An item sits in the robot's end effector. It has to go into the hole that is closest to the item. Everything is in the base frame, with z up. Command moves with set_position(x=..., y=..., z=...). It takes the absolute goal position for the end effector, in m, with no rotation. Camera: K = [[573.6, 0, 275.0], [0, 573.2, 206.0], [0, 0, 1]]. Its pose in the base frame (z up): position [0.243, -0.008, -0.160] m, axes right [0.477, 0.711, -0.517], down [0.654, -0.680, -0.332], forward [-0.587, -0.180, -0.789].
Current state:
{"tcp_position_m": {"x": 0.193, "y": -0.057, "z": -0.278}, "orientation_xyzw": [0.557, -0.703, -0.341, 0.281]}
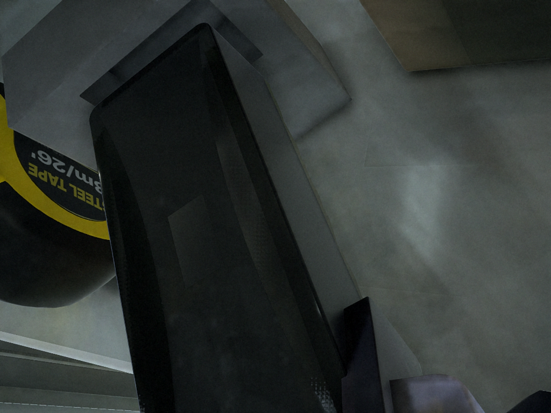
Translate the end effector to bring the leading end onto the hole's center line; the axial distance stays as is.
set_position(x=0.194, y=-0.054, z=-0.274)
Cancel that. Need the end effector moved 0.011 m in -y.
set_position(x=0.193, y=-0.068, z=-0.278)
